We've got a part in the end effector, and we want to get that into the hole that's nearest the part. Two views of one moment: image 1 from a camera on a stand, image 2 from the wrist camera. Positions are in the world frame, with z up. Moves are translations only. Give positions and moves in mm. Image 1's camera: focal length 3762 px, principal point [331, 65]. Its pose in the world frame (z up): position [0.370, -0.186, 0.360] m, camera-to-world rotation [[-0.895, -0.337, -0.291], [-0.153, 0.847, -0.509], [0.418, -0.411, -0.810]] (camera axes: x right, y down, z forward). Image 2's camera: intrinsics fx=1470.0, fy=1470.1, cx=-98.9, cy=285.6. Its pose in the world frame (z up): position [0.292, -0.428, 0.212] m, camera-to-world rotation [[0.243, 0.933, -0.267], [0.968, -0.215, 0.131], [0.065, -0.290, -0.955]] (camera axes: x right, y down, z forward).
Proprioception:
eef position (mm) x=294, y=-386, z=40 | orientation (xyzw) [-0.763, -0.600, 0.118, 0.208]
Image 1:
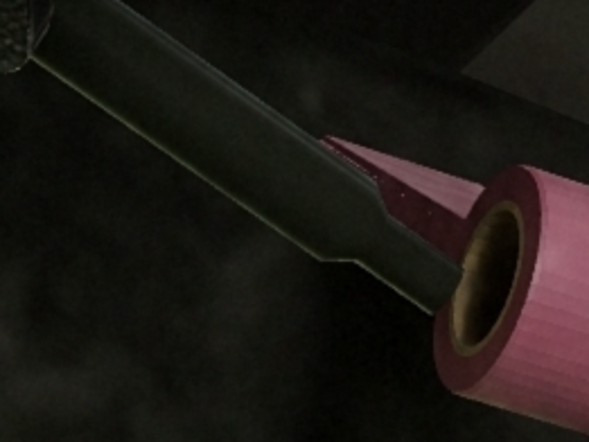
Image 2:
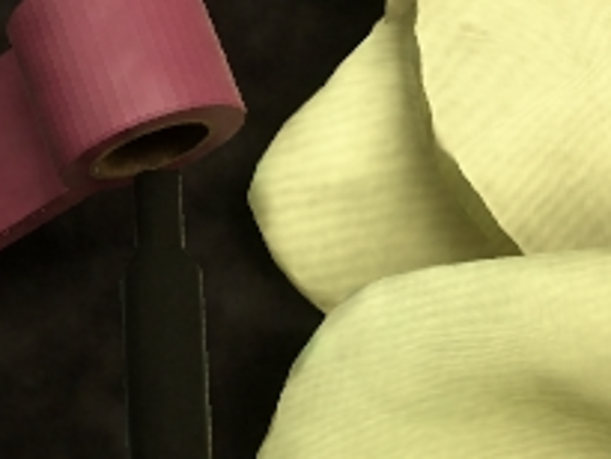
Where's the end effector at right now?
x=294, y=-386, z=40
